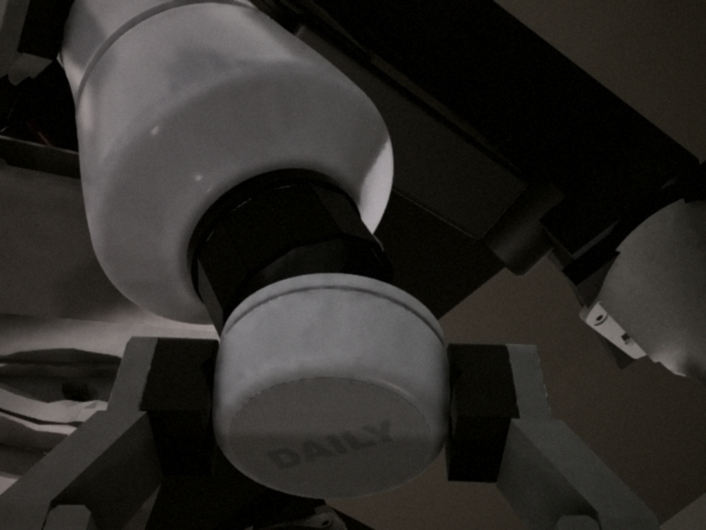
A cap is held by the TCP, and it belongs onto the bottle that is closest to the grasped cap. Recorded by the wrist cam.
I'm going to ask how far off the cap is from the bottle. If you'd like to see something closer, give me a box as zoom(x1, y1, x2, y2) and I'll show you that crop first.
zoom(180, 130, 540, 490)
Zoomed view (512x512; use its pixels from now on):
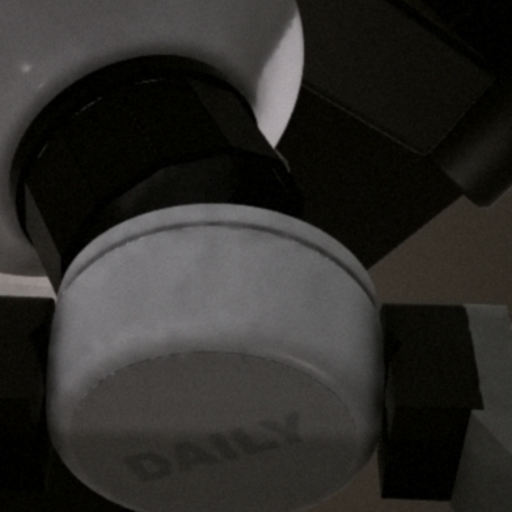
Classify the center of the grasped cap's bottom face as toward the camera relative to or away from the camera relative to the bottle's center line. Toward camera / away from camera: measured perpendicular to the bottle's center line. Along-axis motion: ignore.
Away
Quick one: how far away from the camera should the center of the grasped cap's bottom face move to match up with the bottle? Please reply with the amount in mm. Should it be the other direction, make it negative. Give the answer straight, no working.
-2.3
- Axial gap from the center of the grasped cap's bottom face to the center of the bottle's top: 10.0 mm
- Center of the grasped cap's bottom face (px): (218, 317)
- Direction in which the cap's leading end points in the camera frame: [0.01, -0.68, 0.74]
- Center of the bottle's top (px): (186, 252)
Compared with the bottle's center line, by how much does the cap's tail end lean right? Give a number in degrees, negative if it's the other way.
-24
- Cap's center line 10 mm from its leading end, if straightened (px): (252, 376)
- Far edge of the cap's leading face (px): (262, 411)
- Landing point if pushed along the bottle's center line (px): (187, 264)
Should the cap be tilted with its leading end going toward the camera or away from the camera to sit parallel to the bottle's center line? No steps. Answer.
Toward
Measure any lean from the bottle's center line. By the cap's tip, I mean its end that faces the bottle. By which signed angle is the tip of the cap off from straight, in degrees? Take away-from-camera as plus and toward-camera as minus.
+10°
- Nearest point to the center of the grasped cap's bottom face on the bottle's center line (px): (217, 305)
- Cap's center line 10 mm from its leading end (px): (215, 381)
